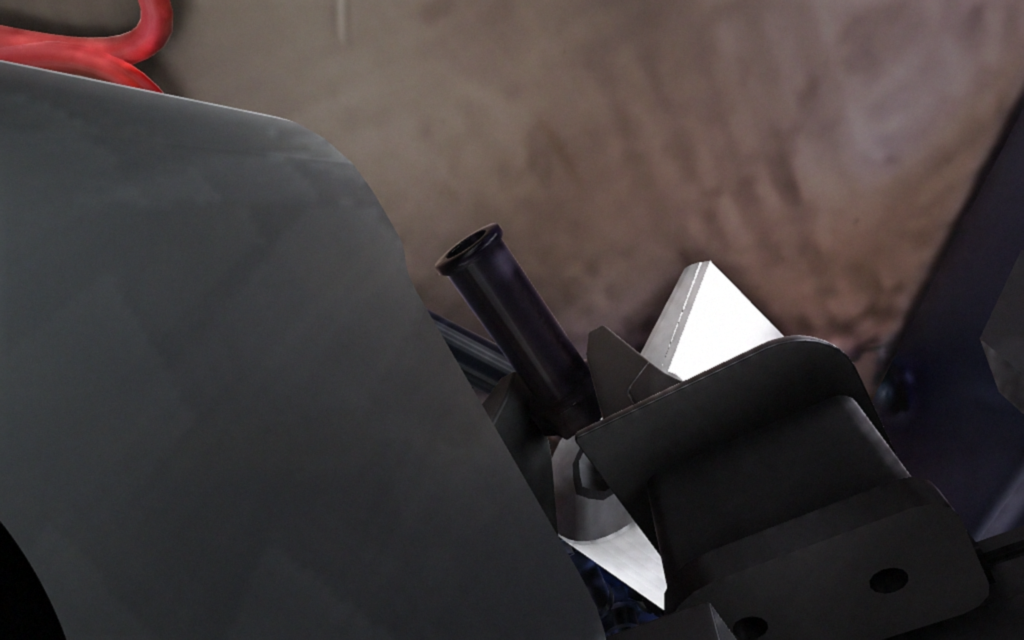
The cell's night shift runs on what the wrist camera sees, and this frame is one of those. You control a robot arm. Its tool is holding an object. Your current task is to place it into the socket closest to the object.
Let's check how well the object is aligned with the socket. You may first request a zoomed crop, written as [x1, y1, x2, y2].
[290, 120, 660, 490]
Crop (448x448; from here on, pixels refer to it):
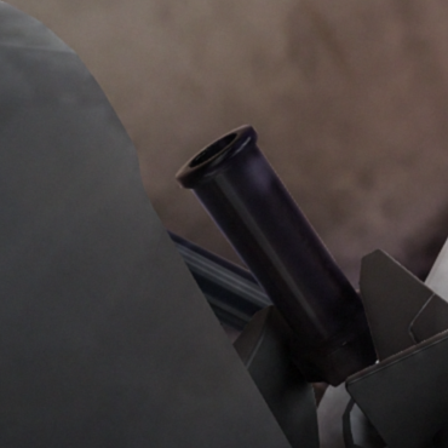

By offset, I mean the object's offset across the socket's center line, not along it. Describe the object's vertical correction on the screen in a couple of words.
Move it down

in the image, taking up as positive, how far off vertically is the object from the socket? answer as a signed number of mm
+2.4 mm

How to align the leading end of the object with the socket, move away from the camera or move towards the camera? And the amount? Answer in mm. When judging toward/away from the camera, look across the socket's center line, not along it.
Towards, 4.4 mm

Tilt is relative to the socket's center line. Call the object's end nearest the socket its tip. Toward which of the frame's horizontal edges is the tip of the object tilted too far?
Toward the bottom edge

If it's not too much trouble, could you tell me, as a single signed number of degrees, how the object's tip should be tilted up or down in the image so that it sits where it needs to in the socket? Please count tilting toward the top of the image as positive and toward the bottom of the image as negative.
+14°

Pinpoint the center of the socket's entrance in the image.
(391,399)

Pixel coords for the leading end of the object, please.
(353,352)

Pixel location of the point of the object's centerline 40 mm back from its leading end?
(232,179)

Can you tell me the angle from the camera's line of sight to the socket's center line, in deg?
56°

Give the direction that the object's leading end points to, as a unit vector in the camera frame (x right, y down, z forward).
[0.54, 0.78, 0.31]

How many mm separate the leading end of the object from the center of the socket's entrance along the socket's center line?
9.8 mm

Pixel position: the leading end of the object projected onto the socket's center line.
(354,370)

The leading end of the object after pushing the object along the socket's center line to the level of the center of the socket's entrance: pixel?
(388,380)
